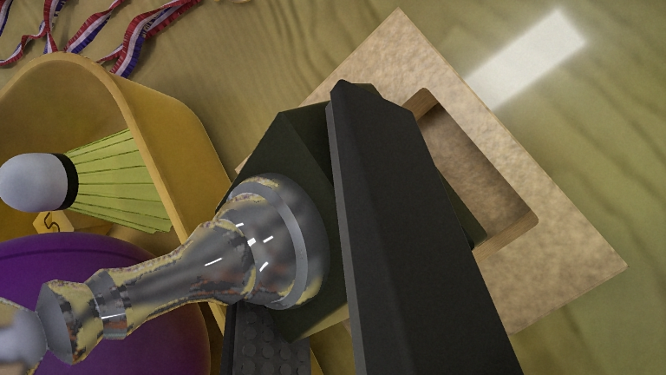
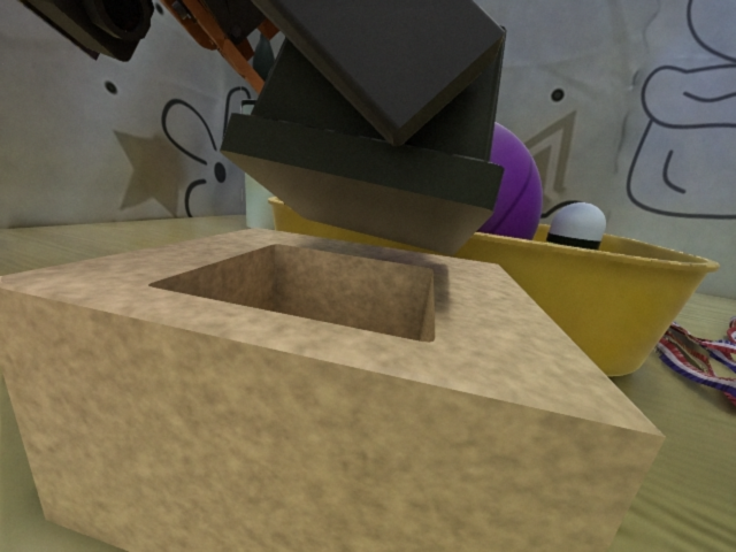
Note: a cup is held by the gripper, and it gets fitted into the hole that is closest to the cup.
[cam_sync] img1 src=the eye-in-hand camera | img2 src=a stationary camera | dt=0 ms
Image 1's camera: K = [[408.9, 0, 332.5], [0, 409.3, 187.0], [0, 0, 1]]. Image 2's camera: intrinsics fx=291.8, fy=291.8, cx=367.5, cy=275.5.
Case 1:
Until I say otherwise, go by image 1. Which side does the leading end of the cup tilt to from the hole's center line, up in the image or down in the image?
up
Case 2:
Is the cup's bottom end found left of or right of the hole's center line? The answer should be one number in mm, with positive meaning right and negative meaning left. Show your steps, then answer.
Leading end at [371, 203], hole at [417, 199]
Gap along the axis ≈ 14.5 mm
Pushed straight in, it lands at [384, 199]
Its miss has a component of 32.4 px left
Scale that way ≈ 3.08 px/mm
Offset = 32.4 / 3.08 = 10.5 mm
=> -10.5
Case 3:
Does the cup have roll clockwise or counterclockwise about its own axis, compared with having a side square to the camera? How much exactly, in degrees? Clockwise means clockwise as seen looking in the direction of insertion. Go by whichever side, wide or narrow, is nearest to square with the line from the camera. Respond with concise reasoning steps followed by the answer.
Across its leading end, its midline runs from [325, 136] to [424, 279]
Square to the camera, that would run from [340, 122] to [403, 287]
So it's rolled about 18° counterclockwise
=> counterclockwise, 18°
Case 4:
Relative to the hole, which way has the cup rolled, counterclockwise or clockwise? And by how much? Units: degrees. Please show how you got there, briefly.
Across its leading end, its midline runs from [325, 136] to [424, 279]
Matched to the hole, that would run from [325, 136] to [424, 279]
So it's rolled about 0°
=> 0°
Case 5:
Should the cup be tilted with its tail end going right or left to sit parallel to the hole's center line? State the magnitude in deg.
right, 19°
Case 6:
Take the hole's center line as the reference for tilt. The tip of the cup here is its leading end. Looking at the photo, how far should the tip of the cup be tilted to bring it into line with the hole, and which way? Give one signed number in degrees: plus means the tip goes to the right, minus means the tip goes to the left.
-19°
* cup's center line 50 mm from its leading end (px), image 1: [227, 258]
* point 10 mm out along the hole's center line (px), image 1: [410, 202]
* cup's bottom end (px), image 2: [364, 216]
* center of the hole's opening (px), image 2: [325, 274]
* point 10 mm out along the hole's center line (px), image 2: [328, 234]
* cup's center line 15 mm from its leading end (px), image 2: [380, 160]
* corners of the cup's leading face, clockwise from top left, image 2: [215, 148], [496, 210], [452, 255], [303, 218]
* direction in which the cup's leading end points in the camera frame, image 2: [-0.27, 0.96, -0.05]
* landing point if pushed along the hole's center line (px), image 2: [358, 270]
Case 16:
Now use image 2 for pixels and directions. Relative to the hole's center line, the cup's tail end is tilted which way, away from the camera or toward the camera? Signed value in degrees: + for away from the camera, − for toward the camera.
19
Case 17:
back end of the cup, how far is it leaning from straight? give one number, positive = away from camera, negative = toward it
+19°
